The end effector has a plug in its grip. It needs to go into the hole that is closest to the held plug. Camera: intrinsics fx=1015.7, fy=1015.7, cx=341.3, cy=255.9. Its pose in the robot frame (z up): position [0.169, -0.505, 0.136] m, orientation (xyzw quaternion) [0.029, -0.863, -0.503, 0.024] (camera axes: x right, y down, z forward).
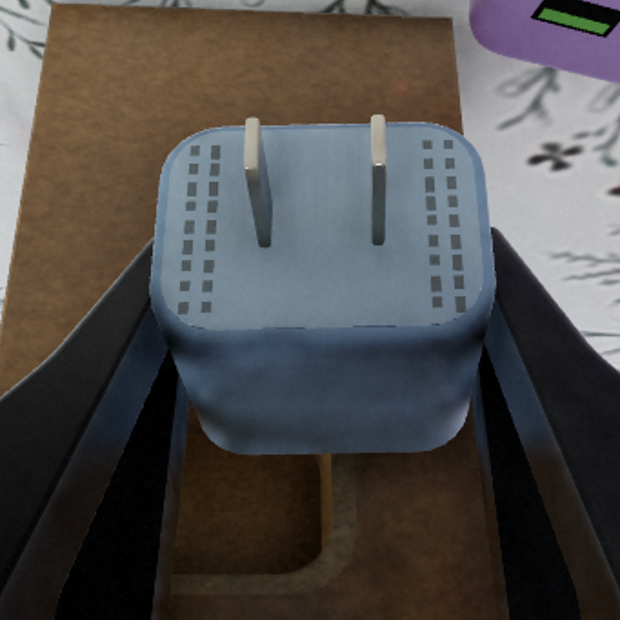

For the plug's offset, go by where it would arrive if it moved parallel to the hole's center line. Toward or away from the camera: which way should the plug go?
Toward the camera
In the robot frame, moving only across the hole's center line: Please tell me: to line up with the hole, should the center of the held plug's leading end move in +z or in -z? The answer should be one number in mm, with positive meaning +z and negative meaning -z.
14
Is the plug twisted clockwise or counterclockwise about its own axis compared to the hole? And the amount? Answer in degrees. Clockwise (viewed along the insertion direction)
1° clockwise
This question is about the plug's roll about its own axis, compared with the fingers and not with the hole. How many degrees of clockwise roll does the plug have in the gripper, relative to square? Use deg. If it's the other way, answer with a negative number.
0
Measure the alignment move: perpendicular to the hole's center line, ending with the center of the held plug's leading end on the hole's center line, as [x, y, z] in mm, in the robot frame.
[19.4, 0.0, 14.1]
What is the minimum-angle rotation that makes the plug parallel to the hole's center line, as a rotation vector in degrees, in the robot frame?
[0, 0, -6]
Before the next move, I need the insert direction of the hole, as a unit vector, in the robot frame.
[0.00, 1.00, 0.00]
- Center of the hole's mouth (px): x=196, y=469
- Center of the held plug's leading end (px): x=332, y=360
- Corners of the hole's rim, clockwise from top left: x=70, y=372, x=330, y=374, x=333, y=574, x=46, y=575
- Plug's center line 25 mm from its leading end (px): x=326, y=280
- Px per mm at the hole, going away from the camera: 6.7
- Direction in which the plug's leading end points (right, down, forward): [0.02, 0.49, 0.87]
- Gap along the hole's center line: 8 mm
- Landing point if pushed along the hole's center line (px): x=329, y=381
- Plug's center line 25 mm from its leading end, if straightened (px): x=345, y=280
